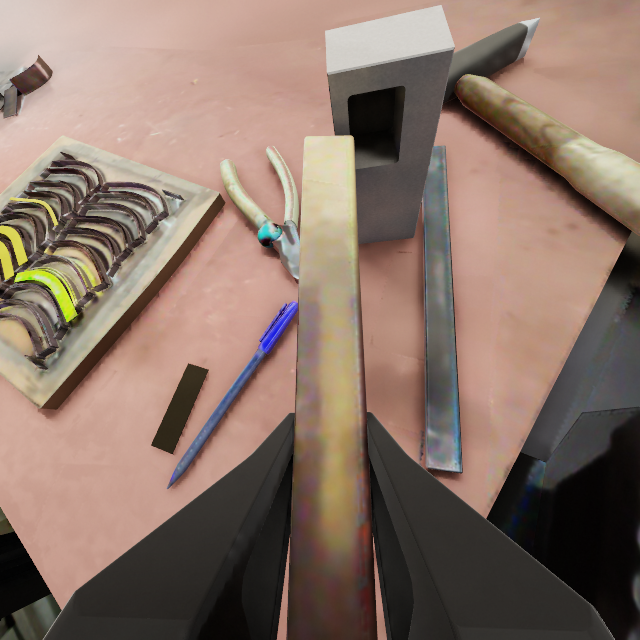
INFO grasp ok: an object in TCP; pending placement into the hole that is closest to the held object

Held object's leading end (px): [328, 167]
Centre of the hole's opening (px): [375, 133]
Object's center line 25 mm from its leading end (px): [329, 203]
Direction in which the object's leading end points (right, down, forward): [0.01, -0.94, 0.35]
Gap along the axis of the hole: 10.1 mm
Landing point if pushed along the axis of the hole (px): [328, 154]
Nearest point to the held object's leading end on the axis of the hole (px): [377, 146]
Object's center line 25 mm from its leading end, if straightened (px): [330, 202]

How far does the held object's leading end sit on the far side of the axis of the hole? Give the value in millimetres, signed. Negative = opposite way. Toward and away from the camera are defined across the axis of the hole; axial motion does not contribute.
7.9

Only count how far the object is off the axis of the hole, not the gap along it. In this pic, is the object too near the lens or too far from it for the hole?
Too far

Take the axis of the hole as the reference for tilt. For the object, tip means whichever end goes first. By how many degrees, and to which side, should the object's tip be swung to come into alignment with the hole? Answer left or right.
2 degrees, left

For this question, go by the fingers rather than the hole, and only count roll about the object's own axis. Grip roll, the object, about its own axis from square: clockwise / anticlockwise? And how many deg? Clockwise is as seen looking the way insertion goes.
Clockwise, 2°

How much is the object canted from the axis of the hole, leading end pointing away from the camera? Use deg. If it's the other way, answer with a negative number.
-1

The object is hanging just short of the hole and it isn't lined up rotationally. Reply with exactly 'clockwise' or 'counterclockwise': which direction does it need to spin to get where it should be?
counterclockwise

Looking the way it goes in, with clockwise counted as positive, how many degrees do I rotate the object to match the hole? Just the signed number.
-8
